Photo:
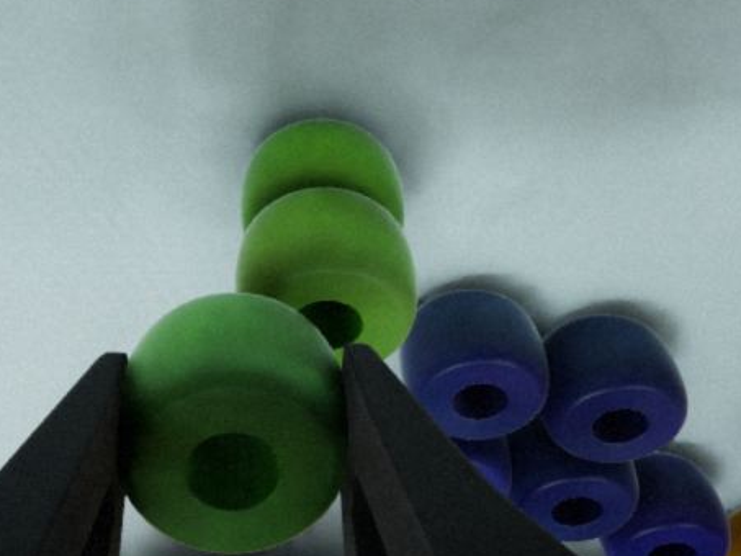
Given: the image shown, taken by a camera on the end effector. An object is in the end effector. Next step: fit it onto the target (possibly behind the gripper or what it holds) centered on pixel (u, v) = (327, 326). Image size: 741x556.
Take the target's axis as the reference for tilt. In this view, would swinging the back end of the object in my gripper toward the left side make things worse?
No
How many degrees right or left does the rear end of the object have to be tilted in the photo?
3° left.
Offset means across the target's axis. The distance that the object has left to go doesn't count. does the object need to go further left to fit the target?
no
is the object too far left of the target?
yes
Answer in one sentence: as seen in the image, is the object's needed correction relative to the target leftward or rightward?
Its needed correction is rightward.
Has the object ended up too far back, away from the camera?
No
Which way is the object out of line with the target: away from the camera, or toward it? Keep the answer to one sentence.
It is out of line toward the camera.
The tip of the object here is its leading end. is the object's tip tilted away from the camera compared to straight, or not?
yes
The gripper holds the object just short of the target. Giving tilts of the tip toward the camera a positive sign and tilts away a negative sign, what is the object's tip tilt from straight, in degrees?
-15°
